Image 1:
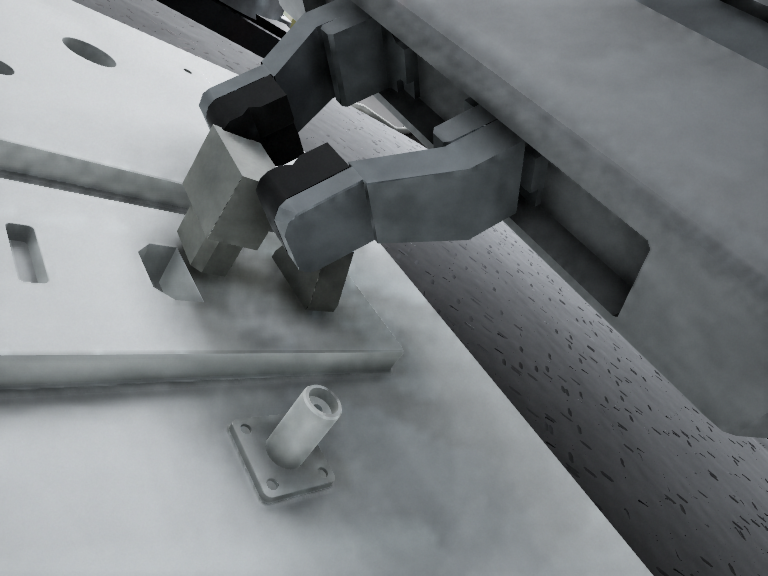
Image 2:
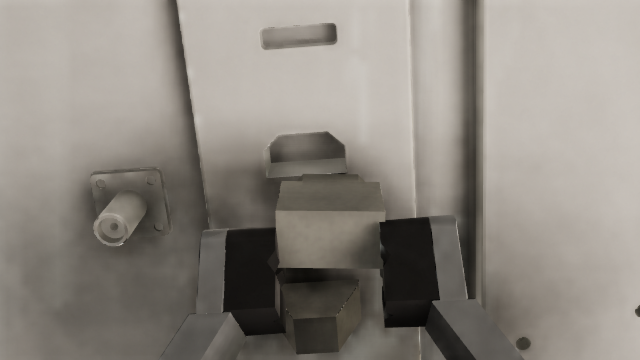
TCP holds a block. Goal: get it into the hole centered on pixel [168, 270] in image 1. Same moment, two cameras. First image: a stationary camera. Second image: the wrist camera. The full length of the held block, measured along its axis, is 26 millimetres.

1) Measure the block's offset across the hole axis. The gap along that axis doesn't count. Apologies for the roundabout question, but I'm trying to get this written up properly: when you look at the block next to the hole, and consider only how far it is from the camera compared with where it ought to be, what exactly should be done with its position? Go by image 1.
Move it closer to the camera
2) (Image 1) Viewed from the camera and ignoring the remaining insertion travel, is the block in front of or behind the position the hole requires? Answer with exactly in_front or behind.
behind
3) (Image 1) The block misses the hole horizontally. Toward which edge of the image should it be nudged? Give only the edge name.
left
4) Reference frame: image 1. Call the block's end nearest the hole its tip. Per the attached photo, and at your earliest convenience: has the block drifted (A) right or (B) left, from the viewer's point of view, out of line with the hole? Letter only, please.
A
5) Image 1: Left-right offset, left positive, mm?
-3.9 mm
